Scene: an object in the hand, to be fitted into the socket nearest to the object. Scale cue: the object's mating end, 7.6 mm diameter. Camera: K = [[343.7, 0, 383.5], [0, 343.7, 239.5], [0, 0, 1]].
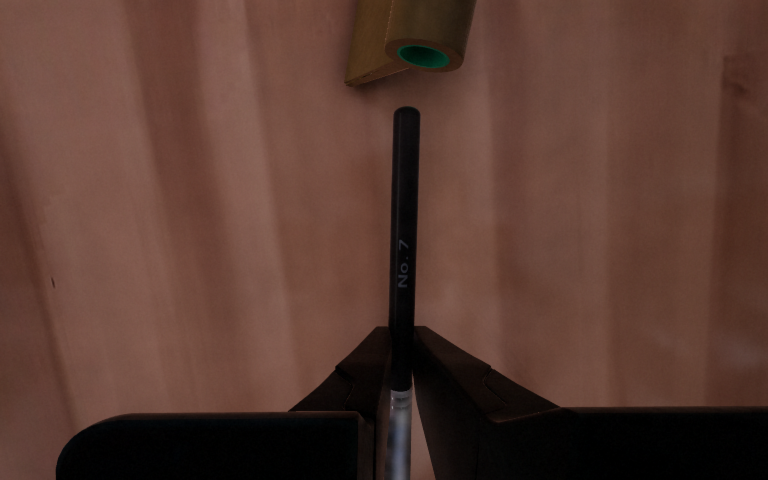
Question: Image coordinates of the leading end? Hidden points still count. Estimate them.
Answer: [407, 106]
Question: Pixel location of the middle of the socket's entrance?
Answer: [423, 57]
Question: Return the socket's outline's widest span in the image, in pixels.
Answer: 47 px
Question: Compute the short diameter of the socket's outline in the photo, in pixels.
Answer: 18 px
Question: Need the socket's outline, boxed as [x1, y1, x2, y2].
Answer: [400, 46, 446, 66]
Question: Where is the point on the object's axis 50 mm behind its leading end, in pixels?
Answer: [402, 288]
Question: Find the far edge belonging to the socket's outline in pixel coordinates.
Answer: [421, 65]
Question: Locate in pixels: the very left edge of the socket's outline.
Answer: [399, 52]
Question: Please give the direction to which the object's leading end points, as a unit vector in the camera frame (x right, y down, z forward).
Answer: [0.01, -0.98, -0.22]
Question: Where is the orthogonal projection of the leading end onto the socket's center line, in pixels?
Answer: [413, 107]
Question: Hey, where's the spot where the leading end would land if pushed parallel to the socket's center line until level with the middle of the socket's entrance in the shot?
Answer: [417, 56]
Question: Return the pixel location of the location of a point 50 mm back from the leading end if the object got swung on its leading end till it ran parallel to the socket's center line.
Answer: [370, 289]
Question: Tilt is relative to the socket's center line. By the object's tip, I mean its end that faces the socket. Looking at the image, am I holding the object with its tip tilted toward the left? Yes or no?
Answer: Yes
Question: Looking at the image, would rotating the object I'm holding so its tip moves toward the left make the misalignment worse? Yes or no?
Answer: Yes
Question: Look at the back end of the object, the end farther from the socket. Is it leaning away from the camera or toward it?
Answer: Away
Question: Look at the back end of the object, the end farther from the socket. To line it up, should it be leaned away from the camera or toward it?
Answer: Toward it
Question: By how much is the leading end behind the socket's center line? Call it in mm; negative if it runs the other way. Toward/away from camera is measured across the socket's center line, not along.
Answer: 0
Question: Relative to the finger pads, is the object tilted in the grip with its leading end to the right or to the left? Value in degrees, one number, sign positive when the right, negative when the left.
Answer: 0
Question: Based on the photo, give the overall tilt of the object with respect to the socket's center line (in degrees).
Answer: 11 degrees
